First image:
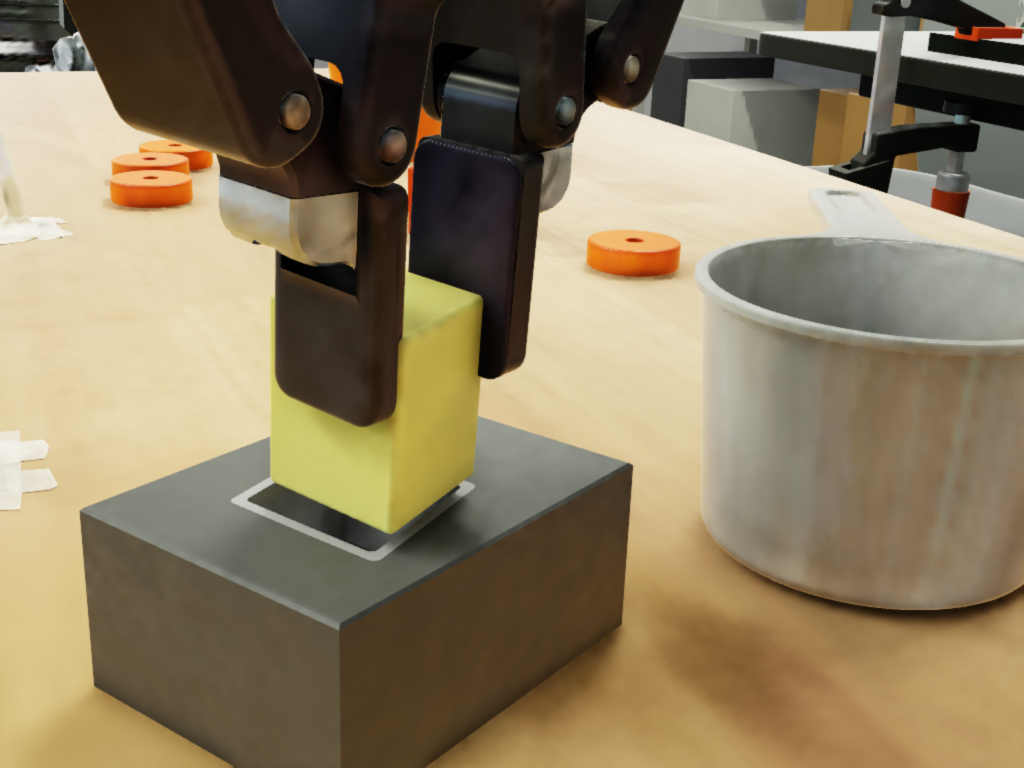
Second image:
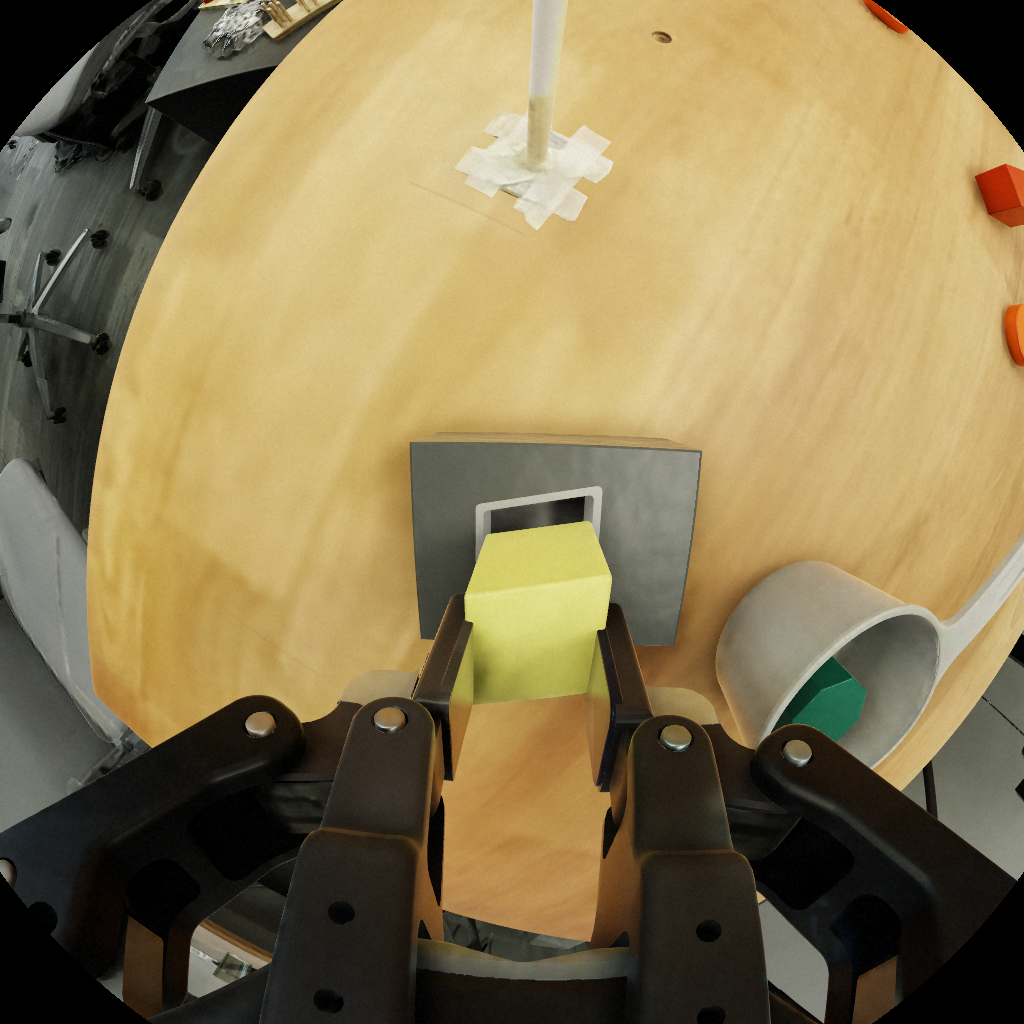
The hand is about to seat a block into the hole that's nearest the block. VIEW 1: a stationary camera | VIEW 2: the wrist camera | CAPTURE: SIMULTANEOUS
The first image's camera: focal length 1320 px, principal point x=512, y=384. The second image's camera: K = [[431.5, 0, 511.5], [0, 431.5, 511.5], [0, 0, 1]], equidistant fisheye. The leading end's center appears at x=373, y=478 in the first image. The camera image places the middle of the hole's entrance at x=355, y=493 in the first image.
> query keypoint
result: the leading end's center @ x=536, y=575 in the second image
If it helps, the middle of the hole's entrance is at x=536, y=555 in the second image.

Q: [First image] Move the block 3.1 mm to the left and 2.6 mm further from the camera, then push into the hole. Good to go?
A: No. Swing the block's tail end 2° further from the camera, pivoting on its leading end. Then make that move, and guide it straight in.
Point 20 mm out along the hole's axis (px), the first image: x=355, y=386
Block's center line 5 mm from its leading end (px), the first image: x=374, y=452
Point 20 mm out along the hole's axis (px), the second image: x=536, y=586
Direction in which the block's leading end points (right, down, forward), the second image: [0.06, -0.30, 0.95]
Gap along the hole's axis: 3.9 mm
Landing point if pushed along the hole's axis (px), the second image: x=536, y=569
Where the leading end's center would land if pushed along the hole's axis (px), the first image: x=373, y=499
